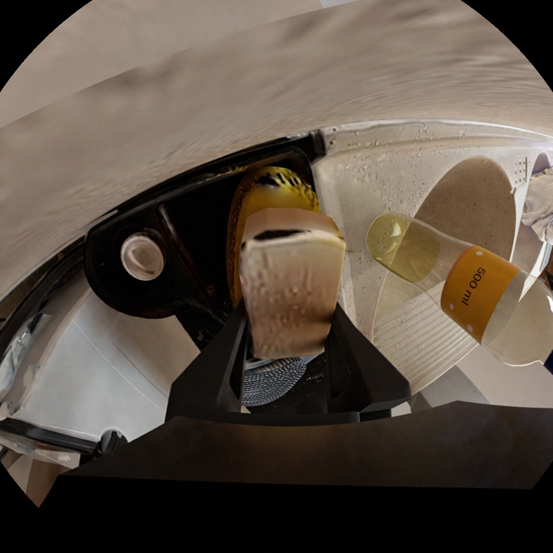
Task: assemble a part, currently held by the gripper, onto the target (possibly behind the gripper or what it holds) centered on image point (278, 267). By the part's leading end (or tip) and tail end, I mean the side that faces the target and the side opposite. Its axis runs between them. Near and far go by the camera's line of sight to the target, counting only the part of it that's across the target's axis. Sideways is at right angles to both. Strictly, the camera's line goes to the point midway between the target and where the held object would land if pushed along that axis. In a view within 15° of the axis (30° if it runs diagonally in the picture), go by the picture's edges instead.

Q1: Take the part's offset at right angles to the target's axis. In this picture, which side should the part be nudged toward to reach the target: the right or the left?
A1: It should be nudged toward the left.

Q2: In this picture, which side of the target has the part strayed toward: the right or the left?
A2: It has strayed toward the right.

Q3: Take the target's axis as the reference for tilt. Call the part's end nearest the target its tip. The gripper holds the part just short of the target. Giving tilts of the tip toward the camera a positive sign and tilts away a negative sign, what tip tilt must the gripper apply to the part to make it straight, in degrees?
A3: -3°

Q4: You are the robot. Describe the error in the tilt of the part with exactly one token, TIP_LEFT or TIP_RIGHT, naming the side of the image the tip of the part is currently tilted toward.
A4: TIP_RIGHT

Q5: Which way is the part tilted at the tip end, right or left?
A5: Right

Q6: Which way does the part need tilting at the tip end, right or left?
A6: Left
